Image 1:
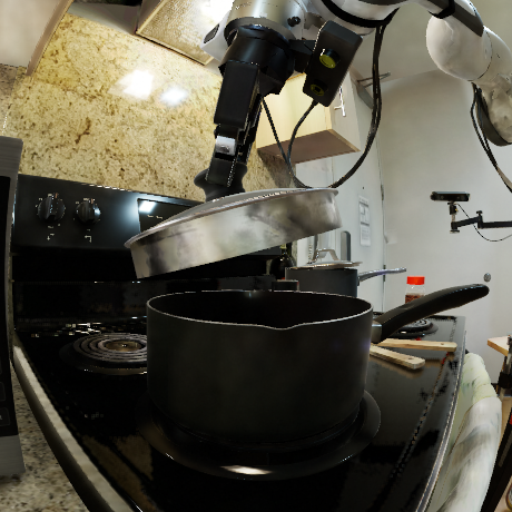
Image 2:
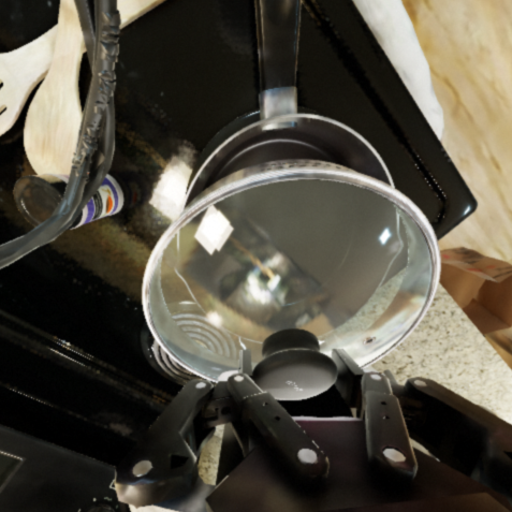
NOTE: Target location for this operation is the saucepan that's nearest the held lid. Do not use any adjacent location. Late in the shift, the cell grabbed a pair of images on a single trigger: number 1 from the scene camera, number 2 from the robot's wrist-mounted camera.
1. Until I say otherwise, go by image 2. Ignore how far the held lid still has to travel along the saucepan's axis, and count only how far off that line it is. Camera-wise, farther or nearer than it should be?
Farther
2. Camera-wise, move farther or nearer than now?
Nearer
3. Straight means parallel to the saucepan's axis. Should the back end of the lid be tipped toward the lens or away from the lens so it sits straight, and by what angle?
Toward the lens, 14°
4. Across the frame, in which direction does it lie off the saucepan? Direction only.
left
